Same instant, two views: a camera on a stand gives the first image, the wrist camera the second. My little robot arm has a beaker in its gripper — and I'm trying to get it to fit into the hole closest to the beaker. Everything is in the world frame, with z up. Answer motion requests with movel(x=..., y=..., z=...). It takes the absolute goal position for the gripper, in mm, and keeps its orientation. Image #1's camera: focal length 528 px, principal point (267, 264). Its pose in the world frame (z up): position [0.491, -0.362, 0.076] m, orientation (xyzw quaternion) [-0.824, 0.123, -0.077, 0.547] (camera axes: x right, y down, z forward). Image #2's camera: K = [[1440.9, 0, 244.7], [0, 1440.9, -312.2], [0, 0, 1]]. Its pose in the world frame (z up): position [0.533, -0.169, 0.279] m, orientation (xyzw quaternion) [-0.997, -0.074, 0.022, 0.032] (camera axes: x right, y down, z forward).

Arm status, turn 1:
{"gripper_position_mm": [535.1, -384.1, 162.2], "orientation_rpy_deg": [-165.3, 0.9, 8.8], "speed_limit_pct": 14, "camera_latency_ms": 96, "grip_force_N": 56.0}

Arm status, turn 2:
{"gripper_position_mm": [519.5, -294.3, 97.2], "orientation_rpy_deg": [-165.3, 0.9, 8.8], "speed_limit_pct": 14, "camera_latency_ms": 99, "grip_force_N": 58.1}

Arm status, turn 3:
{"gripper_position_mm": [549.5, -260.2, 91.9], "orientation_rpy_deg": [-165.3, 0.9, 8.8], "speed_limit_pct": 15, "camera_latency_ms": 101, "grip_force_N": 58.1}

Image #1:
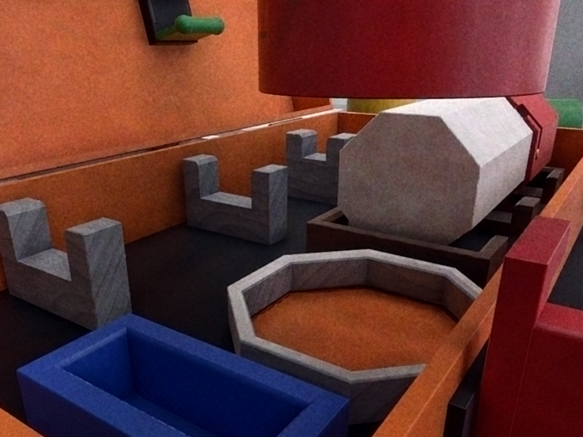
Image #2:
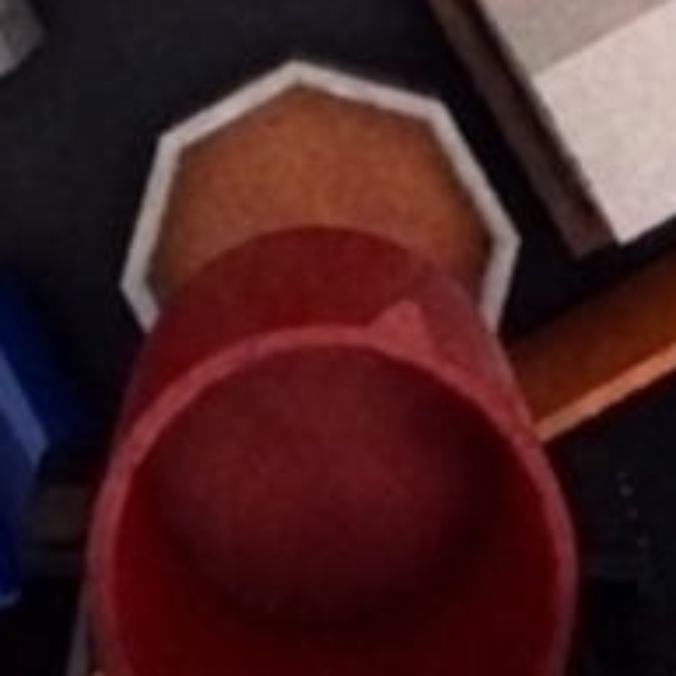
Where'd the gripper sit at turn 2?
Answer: [519.5, -294.3, 97.2]
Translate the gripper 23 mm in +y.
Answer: movel(x=549.5, y=-237.2, z=91.9)
